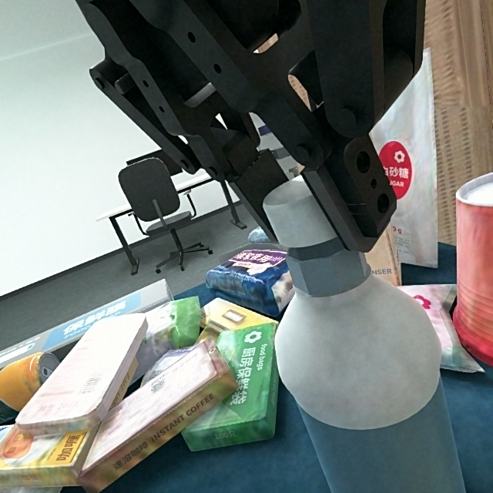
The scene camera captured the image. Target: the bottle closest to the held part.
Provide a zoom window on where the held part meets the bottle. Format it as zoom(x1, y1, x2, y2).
zoom(220, 120, 390, 290)
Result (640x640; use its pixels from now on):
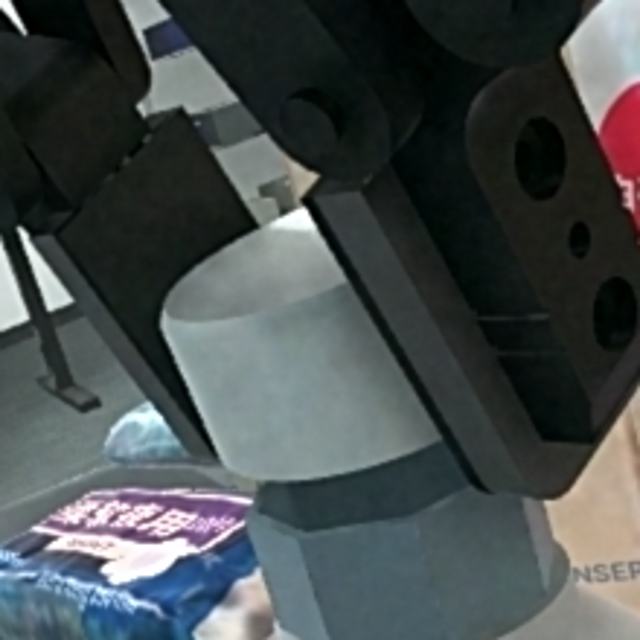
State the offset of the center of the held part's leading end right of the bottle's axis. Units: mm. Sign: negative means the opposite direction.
2
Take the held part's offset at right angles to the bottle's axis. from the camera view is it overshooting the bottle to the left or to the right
to the right
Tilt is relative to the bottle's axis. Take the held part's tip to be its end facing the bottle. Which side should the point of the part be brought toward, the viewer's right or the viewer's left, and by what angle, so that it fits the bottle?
The viewer's left, 4.3°
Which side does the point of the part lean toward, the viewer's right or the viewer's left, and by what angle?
The viewer's right, 4.3°
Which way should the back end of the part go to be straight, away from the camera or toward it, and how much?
Away from the camera, 4.7 degrees.
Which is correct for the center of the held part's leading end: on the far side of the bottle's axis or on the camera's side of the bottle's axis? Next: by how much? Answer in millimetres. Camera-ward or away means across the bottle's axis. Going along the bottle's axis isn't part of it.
Far side, 4 mm
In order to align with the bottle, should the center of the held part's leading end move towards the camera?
Yes
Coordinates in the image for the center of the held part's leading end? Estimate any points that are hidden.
(375, 390)
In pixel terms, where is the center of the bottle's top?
(381, 471)
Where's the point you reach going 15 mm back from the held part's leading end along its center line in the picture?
(327, 263)
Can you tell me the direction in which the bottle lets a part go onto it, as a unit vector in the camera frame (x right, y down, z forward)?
[0.33, 0.90, 0.29]
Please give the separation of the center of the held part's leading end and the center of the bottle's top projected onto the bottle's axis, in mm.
7 mm
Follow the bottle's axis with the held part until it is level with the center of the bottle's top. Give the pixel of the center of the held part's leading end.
(394, 454)
